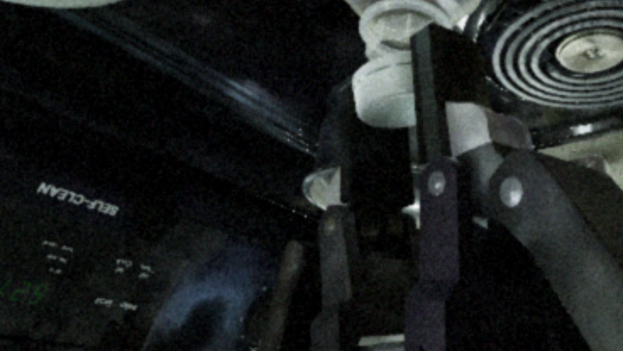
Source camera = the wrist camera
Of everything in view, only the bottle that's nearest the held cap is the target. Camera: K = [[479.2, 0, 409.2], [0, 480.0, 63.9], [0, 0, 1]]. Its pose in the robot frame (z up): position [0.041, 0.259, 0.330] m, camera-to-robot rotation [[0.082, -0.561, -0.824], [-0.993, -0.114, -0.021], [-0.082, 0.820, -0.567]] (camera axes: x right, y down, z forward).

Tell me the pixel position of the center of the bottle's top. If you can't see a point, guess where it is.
[404, 59]

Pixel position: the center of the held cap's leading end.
[399, 74]

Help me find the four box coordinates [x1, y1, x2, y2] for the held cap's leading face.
[352, 50, 447, 95]

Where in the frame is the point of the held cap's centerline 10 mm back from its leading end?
[404, 106]

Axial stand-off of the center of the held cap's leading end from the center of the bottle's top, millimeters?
5.2 mm

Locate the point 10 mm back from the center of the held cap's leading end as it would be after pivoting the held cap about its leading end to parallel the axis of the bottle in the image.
[396, 104]

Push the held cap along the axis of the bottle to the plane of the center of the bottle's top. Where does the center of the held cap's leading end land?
[401, 60]

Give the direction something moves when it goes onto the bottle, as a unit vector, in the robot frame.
[0.00, 0.00, -1.00]

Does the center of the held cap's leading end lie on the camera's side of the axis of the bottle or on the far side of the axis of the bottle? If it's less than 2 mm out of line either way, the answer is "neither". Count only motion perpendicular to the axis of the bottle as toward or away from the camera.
neither

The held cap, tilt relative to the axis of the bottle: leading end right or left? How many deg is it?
left, 13 deg

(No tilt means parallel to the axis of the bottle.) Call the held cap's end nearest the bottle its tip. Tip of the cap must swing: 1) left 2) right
2

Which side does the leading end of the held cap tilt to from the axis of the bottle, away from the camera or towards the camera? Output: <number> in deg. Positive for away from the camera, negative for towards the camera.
-7

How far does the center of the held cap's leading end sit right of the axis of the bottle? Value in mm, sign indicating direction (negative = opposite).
-0.7
